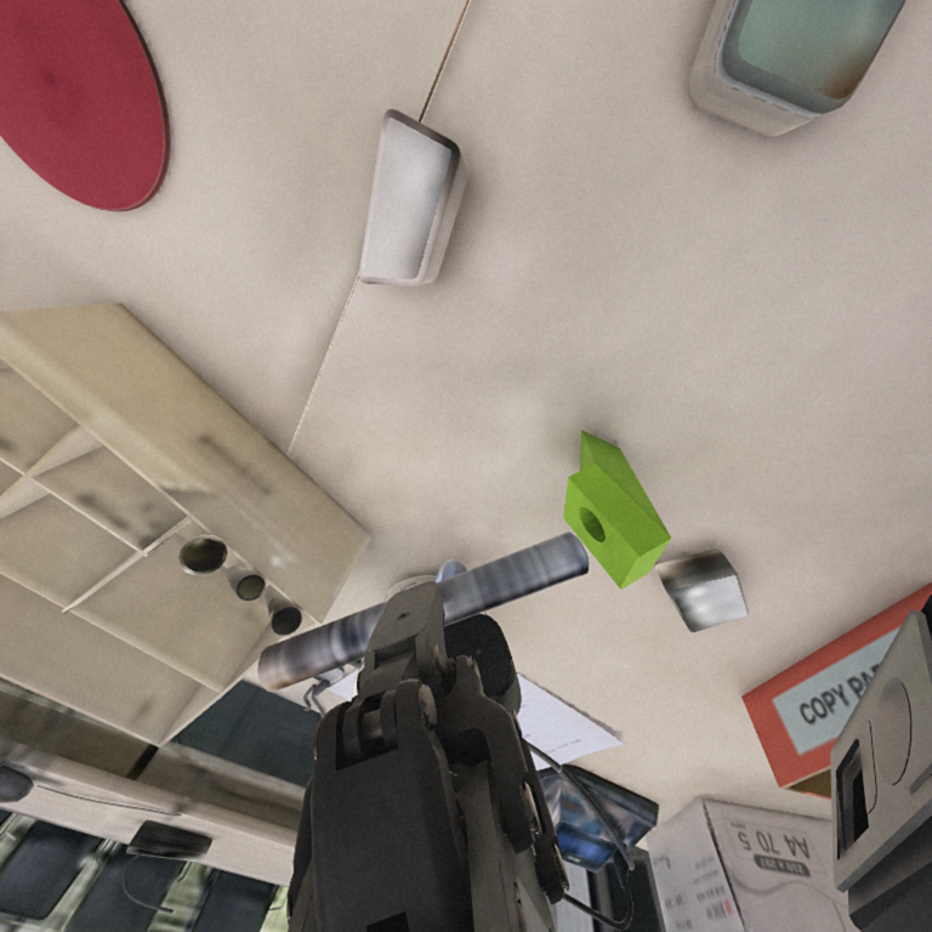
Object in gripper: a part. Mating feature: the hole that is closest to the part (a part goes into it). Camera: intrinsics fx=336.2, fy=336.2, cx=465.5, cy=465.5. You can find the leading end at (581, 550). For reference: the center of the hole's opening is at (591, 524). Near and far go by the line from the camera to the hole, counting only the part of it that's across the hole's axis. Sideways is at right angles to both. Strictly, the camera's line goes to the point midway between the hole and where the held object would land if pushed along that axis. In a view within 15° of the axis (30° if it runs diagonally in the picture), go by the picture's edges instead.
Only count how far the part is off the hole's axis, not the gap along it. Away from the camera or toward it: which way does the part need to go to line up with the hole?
away
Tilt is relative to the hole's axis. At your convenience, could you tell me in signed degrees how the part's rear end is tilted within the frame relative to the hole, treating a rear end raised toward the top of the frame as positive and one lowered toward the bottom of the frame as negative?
+7.5°
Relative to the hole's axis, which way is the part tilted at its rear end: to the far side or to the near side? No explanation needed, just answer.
far side
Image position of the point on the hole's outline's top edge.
(580, 507)
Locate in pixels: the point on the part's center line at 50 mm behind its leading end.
(474, 591)
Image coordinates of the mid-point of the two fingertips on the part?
(423, 596)
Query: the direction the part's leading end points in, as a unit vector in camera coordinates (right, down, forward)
[0.94, -0.34, 0.04]
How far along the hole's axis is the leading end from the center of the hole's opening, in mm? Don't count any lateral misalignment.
17 mm
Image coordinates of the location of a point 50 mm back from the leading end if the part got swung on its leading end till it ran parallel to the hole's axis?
(480, 606)
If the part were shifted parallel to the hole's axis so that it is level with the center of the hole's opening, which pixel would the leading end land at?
(613, 532)
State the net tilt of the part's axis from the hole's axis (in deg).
8.8 deg
